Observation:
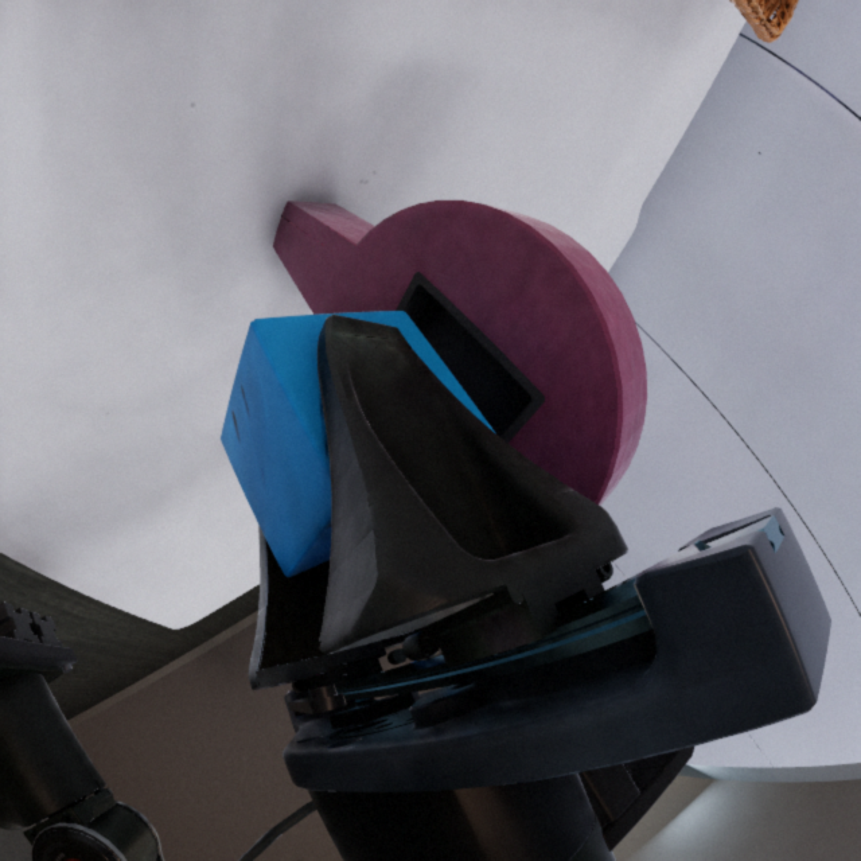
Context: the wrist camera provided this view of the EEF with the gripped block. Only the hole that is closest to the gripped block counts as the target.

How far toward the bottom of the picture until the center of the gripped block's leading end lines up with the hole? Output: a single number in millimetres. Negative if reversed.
-5.3
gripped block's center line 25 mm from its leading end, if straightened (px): (348, 444)
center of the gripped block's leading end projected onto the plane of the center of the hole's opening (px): (432, 412)
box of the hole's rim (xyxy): [360, 282, 533, 500]

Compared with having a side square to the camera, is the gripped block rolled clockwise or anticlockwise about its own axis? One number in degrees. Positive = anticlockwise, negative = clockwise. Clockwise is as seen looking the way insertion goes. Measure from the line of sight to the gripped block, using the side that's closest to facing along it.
+27

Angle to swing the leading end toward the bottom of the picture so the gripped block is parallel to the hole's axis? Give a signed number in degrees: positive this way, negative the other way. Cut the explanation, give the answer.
-4

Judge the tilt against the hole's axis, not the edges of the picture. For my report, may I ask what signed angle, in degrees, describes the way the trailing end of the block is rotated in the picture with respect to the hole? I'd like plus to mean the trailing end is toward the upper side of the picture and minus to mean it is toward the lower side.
+4°

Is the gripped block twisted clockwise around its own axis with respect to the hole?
yes
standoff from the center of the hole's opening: 11.3 mm
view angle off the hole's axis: 43°

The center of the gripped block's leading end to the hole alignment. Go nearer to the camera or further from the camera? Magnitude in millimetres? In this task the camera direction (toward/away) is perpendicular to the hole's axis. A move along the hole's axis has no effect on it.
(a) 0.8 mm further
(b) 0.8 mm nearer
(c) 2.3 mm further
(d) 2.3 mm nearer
d

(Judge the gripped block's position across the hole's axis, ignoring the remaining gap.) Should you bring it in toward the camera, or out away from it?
In toward the camera

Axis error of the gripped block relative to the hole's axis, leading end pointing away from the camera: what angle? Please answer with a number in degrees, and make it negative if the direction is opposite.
-1
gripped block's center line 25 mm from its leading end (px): (345, 438)
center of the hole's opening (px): (432, 396)
